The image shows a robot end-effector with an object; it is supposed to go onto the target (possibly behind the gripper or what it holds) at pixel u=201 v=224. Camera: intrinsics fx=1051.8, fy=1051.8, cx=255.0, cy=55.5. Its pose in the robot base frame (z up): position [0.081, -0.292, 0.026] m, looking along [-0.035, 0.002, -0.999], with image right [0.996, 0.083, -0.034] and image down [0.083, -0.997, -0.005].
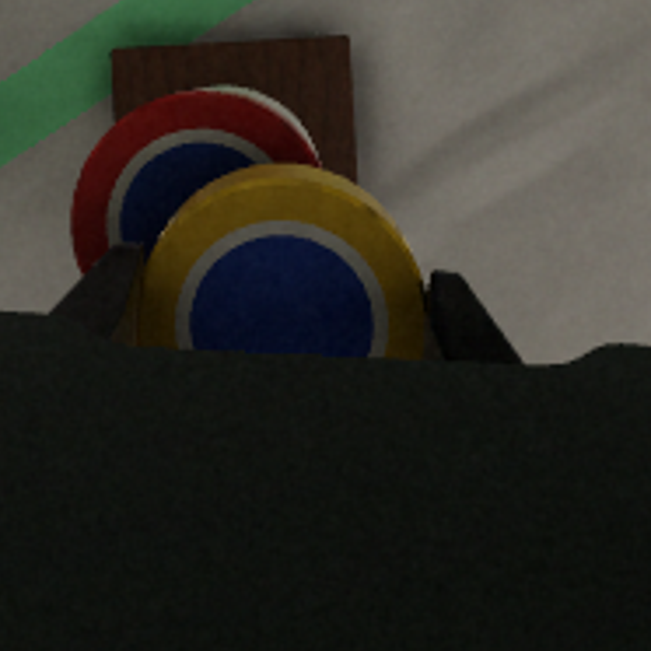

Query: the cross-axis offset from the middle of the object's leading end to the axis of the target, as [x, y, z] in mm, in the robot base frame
[-13.1, 9.1, 0.0]
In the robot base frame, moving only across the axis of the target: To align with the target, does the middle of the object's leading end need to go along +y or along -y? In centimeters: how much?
+y, 0.9 cm
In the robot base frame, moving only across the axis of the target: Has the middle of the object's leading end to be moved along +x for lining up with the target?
no
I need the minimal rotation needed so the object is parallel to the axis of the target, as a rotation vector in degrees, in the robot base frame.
[-4, 0, 0]
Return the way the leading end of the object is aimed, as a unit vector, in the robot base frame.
[-0.01, 0.07, -1.00]
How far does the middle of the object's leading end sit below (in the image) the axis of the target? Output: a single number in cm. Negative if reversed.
1.0
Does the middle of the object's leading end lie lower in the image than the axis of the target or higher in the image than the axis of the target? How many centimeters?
lower, 1.0 cm
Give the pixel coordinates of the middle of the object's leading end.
(282, 297)
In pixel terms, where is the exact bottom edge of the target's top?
(201, 358)
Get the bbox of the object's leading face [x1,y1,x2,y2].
[147, 163, 418, 428]
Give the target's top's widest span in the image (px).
267 px
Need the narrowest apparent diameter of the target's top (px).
260 px
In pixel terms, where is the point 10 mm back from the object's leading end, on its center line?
(281, 318)
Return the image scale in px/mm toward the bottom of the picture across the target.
6.6
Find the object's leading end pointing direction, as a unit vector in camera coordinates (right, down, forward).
[0.03, -0.07, 1.00]
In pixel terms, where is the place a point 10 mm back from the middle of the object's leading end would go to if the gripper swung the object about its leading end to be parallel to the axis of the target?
(281, 313)
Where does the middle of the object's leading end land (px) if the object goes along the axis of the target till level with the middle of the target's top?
(282, 291)
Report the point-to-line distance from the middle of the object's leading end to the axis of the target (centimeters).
1.6 cm
